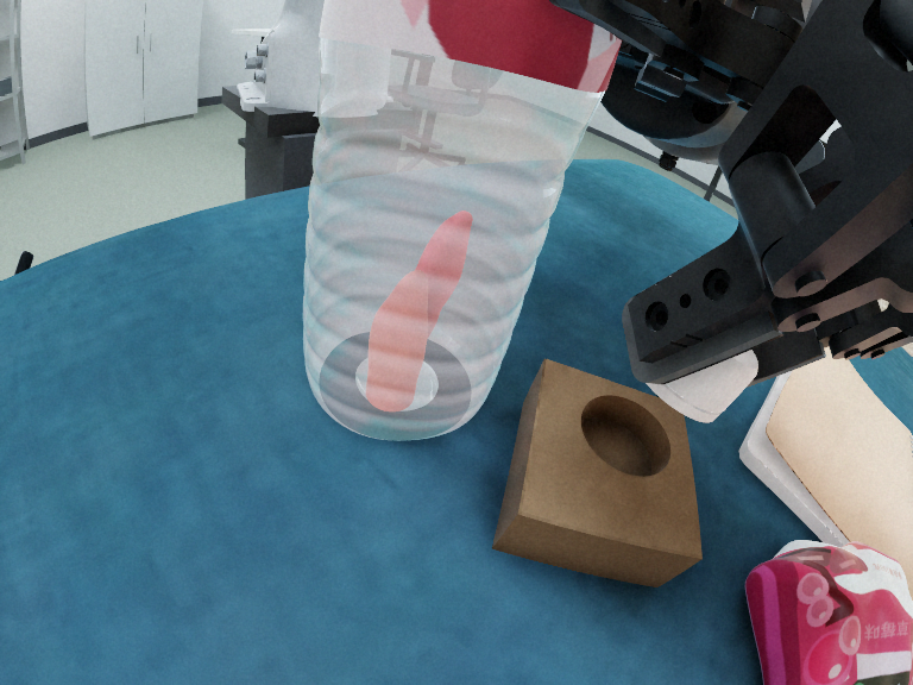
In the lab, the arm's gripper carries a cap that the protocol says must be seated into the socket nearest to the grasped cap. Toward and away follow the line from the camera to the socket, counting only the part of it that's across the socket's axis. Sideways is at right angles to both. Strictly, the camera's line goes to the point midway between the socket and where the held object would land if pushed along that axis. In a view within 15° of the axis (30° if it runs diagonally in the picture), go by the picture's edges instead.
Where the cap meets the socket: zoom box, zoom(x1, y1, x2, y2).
zoom(580, 290, 840, 550)
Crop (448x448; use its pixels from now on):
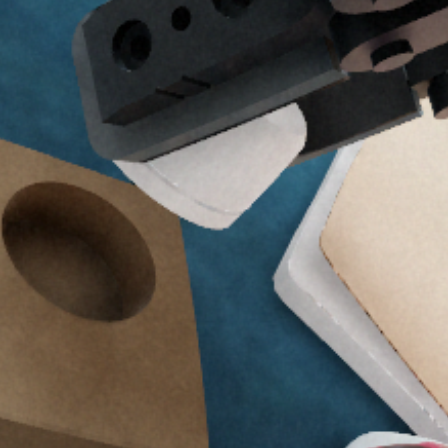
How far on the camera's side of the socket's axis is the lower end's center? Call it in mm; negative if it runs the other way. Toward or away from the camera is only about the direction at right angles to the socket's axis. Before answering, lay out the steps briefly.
Lower end at [160, 158], socket at [81, 248]
Gap along the axis ≈ 26.6 mm
Pushed straight in, it lands at [85, 257]
Its miss has a component of 4.7 px towards the camera
Scale that way ≈ 3.49 px/mm
Offset = 4.7 / 3.49 = 1.3 mm
So: 1.3
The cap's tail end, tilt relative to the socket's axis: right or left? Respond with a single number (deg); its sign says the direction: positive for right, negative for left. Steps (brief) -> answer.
Lower end at [160, 158]
10 mm back along its center line: [198, 114]
If it were straight, that would be at [191, 113]
The difference has a component of 6.6 px right
At about 6.18 px/mm, that's 6.6 / 6.18 = 1.1 mm
Its tail end leans asin(1.1 / 10) = 6° that way, so its lower end points left
So: 6
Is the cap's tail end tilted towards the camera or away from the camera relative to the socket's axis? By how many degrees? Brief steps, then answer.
Lower end at [160, 158]
10 mm back along its center line: [198, 114]
If it were straight, that would be at [191, 113]
The difference has a component of 4.6 px away from the camera
At about 2.87 px/mm, that's 4.6 / 2.87 = 1.6 mm
Its tail end leans asin(1.6 / 10) = 9° that way, so its lower end points towards the camera
So: 9 degrees away
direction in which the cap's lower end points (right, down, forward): [-0.39, 0.72, 0.57]
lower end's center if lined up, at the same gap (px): [154, 148]
